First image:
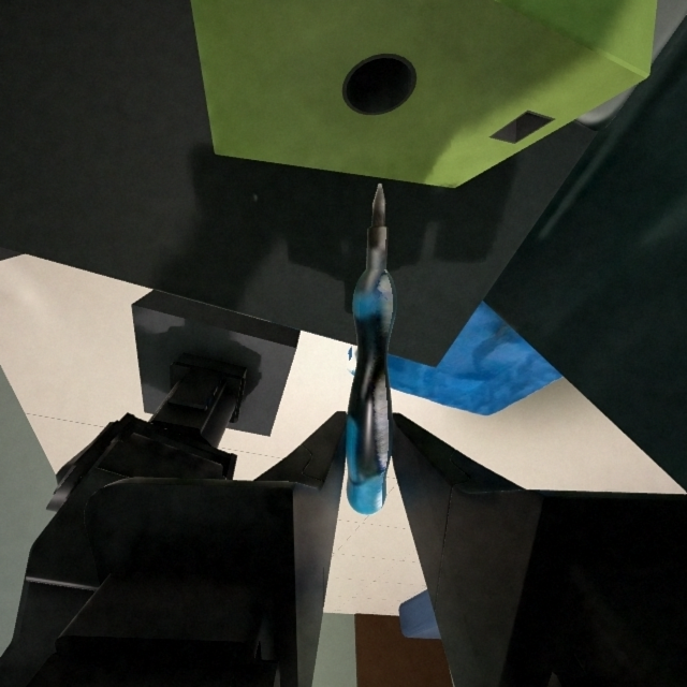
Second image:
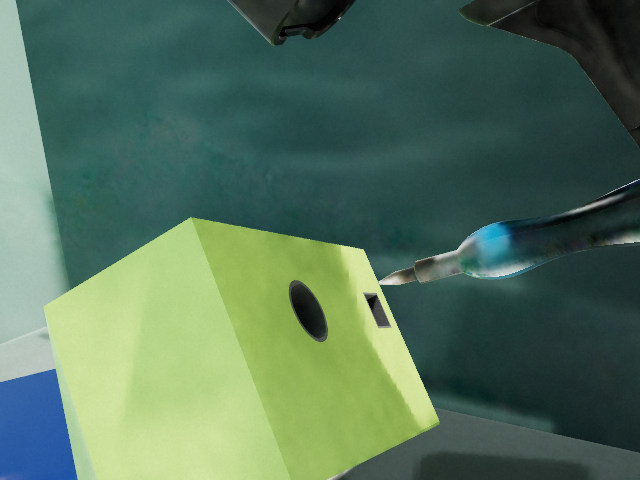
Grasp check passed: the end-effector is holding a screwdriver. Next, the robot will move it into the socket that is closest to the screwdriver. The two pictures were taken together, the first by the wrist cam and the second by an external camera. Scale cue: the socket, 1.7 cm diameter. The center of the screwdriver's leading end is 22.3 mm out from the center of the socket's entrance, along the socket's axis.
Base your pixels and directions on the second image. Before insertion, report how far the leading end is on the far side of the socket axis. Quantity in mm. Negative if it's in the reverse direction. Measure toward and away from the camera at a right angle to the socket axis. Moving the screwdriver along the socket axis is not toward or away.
0.3
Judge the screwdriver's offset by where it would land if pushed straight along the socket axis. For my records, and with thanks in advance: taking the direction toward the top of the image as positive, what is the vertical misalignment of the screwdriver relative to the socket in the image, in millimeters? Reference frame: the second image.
-2.0 mm
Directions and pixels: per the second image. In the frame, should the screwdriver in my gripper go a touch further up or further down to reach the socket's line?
up
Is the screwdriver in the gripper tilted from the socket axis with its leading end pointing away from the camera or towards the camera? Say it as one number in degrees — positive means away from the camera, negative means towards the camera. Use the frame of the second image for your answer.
2
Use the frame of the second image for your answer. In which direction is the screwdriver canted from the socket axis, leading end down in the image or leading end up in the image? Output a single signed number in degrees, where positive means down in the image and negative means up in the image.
-12
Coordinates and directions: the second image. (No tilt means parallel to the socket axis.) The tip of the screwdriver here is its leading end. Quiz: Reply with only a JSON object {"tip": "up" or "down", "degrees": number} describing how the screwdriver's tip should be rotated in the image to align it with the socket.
{"tip": "down", "degrees": 12}
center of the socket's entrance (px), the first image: [378, 88]
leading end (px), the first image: [380, 184]
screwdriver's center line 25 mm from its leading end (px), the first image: [375, 275]
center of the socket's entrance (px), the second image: [308, 310]
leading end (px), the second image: [379, 282]
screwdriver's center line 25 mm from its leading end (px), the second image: [467, 259]
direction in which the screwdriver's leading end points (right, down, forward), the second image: [-0.89, 0.26, 0.38]
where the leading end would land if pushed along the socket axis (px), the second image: [312, 317]
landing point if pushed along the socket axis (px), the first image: [377, 94]
